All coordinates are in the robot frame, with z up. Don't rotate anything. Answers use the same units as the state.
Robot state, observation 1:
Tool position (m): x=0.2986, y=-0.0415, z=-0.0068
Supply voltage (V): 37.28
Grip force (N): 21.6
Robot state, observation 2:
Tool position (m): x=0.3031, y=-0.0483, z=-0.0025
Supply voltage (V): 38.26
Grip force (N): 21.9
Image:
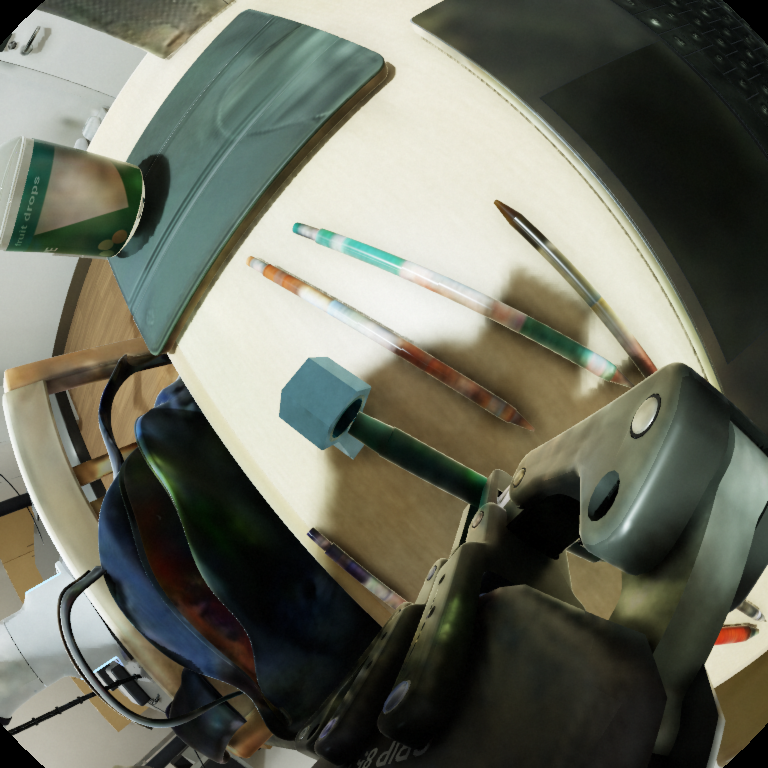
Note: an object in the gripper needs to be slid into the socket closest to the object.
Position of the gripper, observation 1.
x=0.2986, y=-0.0415, z=-0.0068
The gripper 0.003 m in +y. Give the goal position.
x=0.3031, y=-0.0453, z=-0.0025
